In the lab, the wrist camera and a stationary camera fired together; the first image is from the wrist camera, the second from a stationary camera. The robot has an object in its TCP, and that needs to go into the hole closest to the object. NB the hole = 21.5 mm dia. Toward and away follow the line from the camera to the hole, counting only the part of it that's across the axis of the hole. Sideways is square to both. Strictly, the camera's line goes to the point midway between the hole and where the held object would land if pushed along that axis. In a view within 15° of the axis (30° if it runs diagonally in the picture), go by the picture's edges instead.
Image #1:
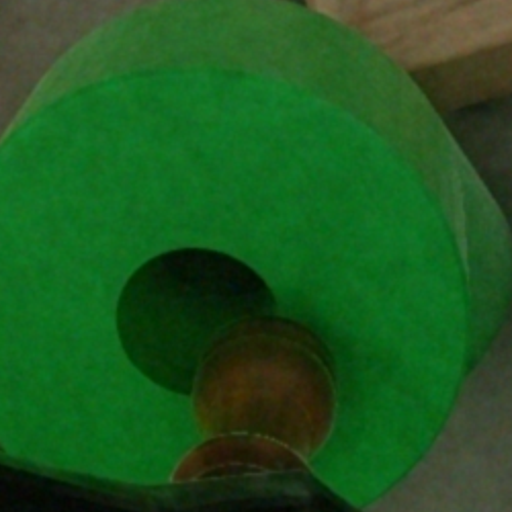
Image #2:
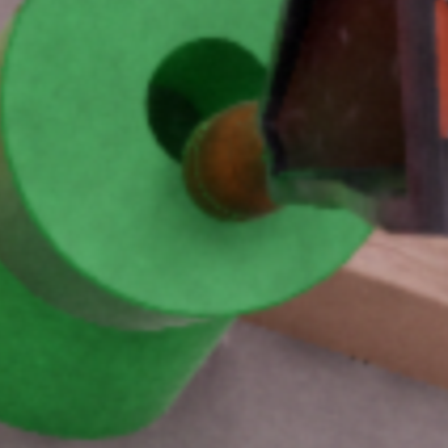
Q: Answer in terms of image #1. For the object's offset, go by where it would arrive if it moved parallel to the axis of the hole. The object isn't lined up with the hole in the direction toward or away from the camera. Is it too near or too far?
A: Too far

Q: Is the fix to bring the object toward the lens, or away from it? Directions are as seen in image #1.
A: Toward the lens, 4.2 mm.

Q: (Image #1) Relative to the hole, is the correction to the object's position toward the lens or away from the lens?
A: Toward the lens

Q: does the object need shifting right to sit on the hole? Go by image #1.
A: no
